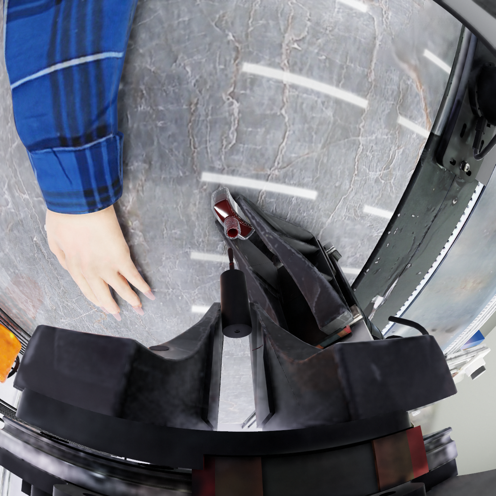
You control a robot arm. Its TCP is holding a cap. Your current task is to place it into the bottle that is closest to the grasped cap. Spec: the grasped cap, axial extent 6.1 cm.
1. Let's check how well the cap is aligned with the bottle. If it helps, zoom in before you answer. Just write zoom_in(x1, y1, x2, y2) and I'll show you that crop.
zoom_in(190, 210, 290, 310)
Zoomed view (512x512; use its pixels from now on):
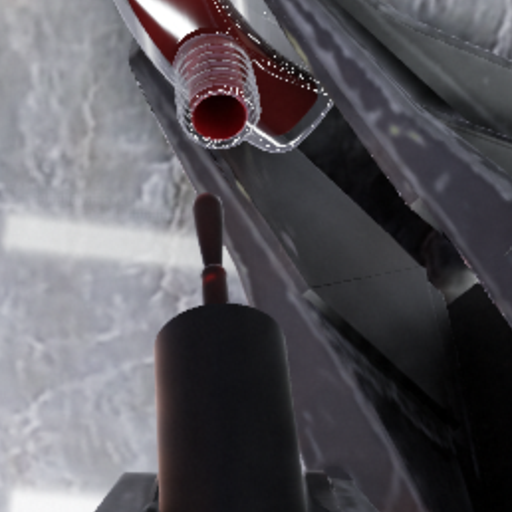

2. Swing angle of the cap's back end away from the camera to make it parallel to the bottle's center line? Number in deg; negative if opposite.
-6

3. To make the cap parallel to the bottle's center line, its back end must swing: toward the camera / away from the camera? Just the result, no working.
Toward
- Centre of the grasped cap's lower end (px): (206, 200)
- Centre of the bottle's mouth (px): (219, 117)
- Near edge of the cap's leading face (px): (206, 189)
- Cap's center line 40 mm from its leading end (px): (226, 452)
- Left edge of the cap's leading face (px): (191, 202)
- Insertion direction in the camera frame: [-0.09, -0.59, 0.80]
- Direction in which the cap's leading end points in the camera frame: [-0.10, -0.66, 0.74]
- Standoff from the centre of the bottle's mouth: 20 mm
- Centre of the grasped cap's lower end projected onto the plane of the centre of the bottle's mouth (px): (201, 118)
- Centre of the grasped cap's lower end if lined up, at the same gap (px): (226, 199)
